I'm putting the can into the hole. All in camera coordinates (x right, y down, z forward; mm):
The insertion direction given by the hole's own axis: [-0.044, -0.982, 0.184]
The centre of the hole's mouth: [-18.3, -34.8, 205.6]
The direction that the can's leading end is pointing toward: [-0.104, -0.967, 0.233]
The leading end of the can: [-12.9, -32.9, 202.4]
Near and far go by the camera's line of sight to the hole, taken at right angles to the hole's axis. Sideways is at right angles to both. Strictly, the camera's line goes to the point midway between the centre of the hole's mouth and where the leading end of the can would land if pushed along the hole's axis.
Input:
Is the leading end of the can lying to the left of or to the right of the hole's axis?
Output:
right

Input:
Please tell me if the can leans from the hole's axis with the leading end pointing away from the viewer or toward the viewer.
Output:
away

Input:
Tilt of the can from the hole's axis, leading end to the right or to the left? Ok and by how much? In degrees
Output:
3° left

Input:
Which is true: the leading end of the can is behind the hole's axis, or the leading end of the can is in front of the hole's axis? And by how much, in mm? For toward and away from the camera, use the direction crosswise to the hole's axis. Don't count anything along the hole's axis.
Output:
3.2 mm in front
